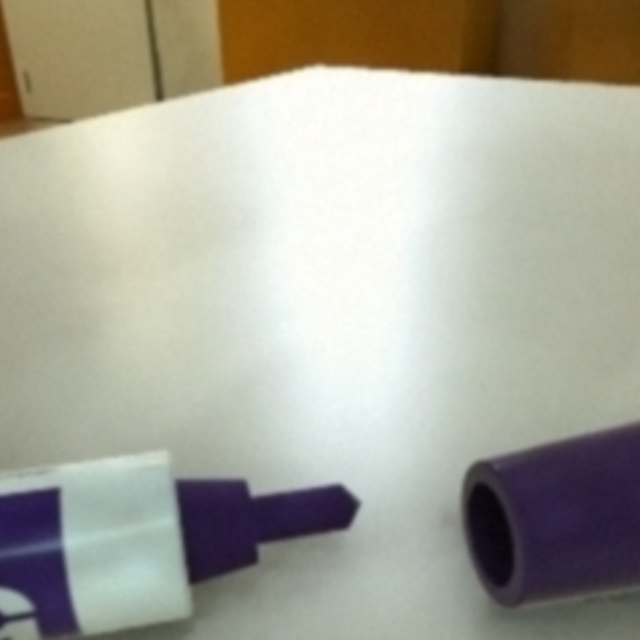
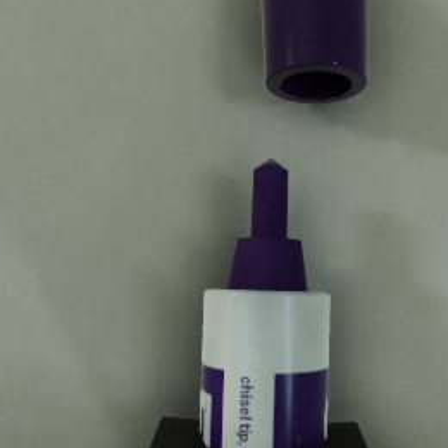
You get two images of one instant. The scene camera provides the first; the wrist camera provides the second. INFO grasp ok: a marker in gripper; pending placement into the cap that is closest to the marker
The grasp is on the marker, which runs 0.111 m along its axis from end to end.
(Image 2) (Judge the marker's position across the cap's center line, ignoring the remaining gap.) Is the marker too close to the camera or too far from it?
Too close
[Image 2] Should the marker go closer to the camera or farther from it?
Farther
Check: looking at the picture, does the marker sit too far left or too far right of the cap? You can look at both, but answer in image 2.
Too far left
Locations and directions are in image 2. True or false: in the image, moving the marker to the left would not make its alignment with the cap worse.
False
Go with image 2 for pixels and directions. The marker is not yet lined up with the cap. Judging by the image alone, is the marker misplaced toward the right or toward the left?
Toward the left
